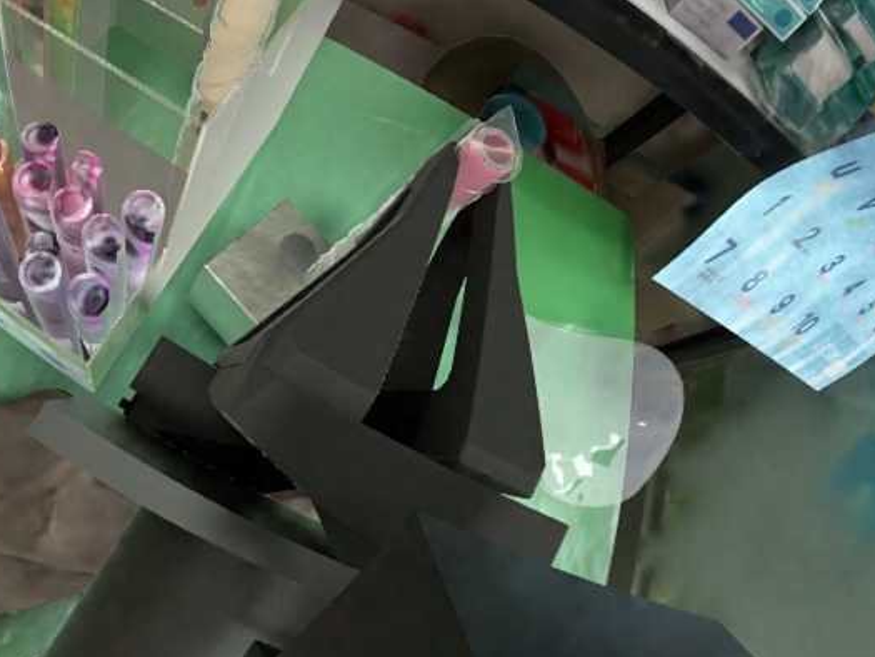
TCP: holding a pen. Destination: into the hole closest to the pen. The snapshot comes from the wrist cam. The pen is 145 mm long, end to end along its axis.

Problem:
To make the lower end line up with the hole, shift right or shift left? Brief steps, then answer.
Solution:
Lower end at (321, 280), hole at (297, 251)
Gap along the axis ≈ 1.6 mm
Pushed straight in, it lands at (319, 281)
Its miss has a component of 21.4 px right
Scale that way ≈ 2.12 px/mm
Offset = 21.4 / 2.12 = 10.1 mm
Final answer: left
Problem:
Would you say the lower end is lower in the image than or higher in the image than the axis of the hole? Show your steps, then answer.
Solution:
Lower end at (321, 280), hole at (297, 251)
Gap along the axis ≈ 1.6 mm
Pushed straight in, it lands at (319, 281)
Its miss has a component of 28.5 px toward the bottom of the picture
Scale that way ≈ 2.11 px/mm
Offset = 28.5 / 2.11 = 13.5 mm
Final answer: lower
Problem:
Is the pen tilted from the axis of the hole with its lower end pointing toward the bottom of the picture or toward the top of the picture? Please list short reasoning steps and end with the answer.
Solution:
Lower end at (321, 280)
50 mm back along its center line: (362, 250)
If it were straight, that would be at (367, 241)
The difference has a component of 9.8 px toward the bottom of the picture
At about 2.56 px/mm, that's 9.8 / 2.56 = 3.8 mm
Its top leans asin(3.8 / 50) = 4° that way, so its lower end points toward the top of the picture
Final answer: up
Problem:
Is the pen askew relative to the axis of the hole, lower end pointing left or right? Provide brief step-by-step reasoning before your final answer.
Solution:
Lower end at (321, 280)
50 mm back along its center line: (362, 250)
If it were straight, that would be at (367, 241)
The difference has a component of 5.8 px left
At about 2.48 px/mm, that's 5.8 / 2.48 = 2.3 mm
Its top leans asin(2.3 / 50) = 3° that way, so its lower end points right
Final answer: right
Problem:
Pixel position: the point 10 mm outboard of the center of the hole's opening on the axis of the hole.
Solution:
(304, 243)
